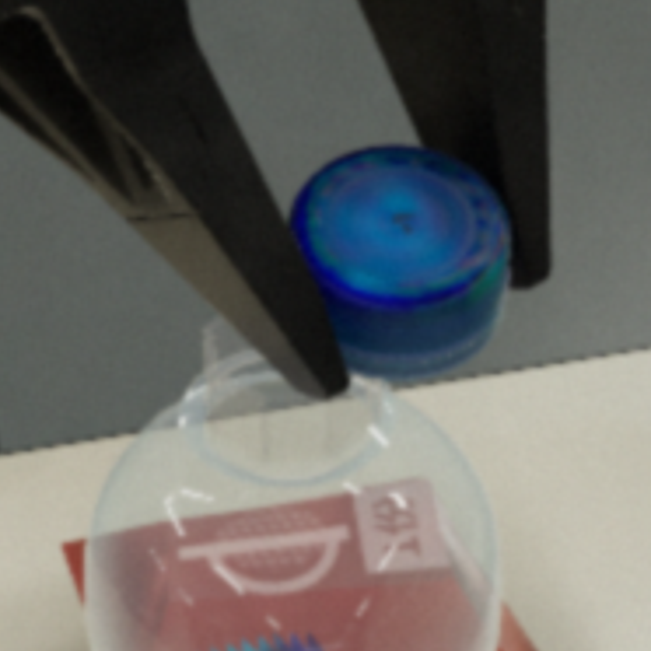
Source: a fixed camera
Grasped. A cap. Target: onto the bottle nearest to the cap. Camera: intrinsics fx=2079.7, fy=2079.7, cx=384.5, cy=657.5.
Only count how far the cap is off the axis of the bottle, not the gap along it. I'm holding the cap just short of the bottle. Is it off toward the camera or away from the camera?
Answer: It's off away from the camera.

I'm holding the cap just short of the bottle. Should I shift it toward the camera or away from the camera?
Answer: I should shift it toward the camera.

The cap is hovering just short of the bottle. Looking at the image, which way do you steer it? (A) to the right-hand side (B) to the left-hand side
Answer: B

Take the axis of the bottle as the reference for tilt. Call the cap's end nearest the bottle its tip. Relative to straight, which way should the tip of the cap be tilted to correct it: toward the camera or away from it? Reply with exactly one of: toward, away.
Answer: toward

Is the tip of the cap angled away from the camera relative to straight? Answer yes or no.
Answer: yes

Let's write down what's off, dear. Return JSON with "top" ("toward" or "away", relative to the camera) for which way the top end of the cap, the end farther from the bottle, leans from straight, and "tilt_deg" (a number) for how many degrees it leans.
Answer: {"top": "toward", "tilt_deg": 14}
